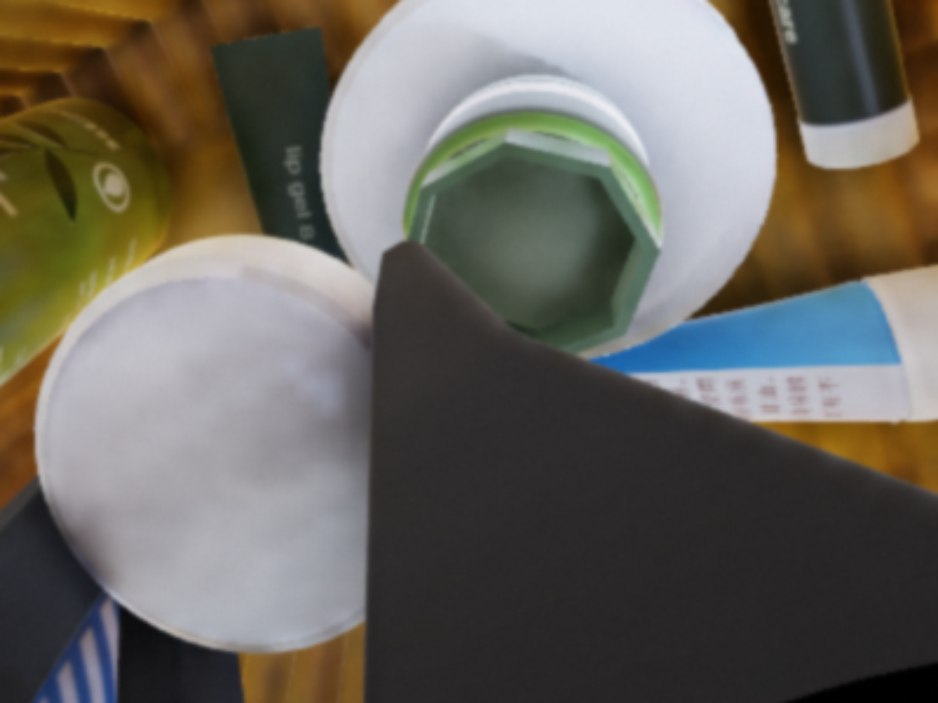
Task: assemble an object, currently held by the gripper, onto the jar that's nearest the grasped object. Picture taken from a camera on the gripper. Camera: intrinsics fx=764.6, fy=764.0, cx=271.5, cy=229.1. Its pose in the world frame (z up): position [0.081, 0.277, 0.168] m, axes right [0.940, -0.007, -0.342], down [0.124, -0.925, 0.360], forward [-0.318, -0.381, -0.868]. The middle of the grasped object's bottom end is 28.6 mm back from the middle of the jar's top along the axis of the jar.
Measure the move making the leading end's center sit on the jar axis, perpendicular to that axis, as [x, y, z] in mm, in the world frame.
[20.1, 5.2, 0.0]
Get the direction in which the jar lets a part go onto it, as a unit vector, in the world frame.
[0.00, 0.00, -1.00]
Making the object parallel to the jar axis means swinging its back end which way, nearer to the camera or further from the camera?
Further
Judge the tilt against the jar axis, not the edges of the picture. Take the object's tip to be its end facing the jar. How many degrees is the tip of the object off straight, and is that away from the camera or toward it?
15°, away from the camera
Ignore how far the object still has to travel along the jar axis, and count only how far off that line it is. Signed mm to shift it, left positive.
-18.0 mm
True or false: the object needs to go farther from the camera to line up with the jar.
False
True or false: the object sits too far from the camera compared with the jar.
True
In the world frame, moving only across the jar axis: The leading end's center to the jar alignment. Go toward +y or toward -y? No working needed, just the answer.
+y
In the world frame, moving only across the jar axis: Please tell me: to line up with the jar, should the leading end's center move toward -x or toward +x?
+x
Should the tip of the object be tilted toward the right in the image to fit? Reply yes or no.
yes
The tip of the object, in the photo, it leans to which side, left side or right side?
left
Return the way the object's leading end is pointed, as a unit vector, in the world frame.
[-0.12, -0.23, -0.96]
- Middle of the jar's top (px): (523, 262)
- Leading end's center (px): (252, 416)
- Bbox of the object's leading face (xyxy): [81, 234, 441, 589]
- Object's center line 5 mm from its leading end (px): (237, 440)
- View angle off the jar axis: 24°
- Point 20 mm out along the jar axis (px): (509, 355)
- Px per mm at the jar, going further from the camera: 8.6
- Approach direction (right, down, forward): [0.34, -0.36, 0.87]
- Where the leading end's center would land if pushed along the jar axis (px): (340, 278)
